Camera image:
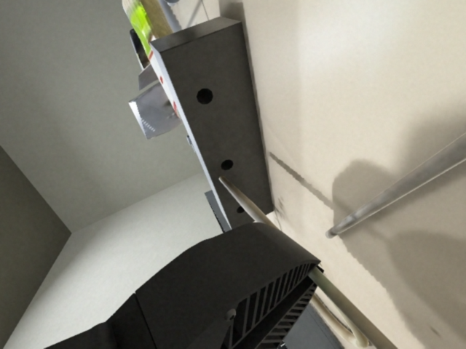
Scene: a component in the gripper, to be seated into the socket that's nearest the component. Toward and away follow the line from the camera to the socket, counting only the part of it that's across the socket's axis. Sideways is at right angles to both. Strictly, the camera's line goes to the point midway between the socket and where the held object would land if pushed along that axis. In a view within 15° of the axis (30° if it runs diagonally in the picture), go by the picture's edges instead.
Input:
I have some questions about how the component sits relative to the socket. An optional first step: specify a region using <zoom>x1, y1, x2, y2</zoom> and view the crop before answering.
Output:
<zoom>160, 130, 260, 230</zoom>
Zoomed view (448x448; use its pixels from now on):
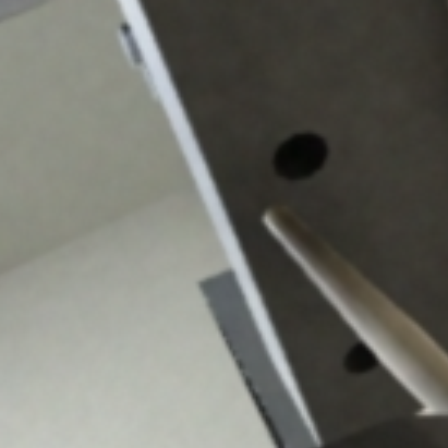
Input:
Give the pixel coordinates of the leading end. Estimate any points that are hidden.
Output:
(275, 216)
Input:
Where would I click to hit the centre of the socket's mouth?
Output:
(300, 157)
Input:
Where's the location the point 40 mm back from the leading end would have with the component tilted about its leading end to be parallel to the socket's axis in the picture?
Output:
(393, 398)
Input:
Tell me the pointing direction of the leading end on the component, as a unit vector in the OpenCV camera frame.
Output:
[-0.47, -0.44, 0.77]
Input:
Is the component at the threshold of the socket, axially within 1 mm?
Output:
no
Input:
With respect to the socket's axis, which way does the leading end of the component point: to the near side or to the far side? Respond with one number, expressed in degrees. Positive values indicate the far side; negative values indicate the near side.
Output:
5
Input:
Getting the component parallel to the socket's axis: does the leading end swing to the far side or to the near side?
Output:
near side
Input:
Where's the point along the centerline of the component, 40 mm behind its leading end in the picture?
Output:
(414, 359)
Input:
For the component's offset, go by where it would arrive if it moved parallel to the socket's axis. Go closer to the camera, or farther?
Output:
Closer.
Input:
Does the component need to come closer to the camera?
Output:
Yes.
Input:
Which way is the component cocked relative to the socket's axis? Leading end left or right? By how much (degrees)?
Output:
left, 7°
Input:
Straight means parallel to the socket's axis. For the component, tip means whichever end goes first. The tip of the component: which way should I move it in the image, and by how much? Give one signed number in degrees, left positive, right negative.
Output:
-7°
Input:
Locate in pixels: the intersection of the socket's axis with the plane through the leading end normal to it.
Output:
(310, 169)
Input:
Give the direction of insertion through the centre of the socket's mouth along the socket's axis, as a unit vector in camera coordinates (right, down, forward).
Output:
[-0.41, -0.57, 0.72]
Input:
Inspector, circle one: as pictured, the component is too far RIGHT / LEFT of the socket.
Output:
Left
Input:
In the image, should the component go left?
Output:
No
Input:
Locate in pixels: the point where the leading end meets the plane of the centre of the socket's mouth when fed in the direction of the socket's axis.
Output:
(267, 202)
